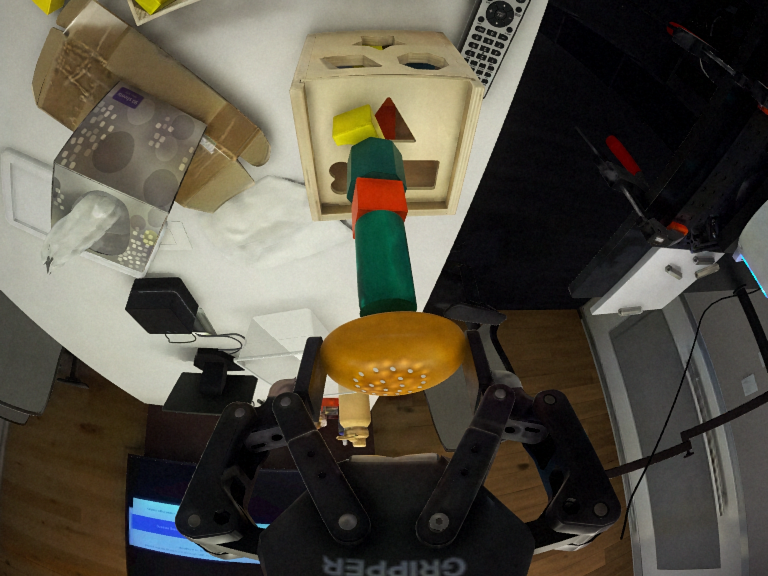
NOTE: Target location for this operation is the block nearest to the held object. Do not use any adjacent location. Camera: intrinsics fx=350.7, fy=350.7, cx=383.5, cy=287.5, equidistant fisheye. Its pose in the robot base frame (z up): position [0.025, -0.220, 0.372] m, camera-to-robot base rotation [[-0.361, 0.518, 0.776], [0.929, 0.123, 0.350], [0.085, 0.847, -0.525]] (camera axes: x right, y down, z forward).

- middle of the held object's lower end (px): [392, 348]
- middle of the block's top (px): [388, 313]
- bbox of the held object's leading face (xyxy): [320, 309, 463, 376]
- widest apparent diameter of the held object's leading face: 144 px
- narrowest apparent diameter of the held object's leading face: 66 px
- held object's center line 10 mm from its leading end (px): [394, 367]
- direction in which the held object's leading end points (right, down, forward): [-0.07, -0.80, 0.60]
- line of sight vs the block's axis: 62.5°
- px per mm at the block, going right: 1.9
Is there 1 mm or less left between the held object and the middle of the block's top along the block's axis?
no
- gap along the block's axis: 20 mm
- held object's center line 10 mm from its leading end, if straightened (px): [394, 368]
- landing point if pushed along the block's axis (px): [389, 313]
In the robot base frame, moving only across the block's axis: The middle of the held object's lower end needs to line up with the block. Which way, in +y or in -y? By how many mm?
0 mm
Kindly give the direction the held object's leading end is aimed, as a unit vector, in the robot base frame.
[0.08, 0.04, -1.00]
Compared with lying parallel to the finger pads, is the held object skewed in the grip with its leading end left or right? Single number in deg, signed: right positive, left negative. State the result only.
-3.6
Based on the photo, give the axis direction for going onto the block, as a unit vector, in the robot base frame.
[0.00, 0.00, -1.00]
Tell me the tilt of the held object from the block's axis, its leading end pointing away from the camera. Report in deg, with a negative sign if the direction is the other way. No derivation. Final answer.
4.9
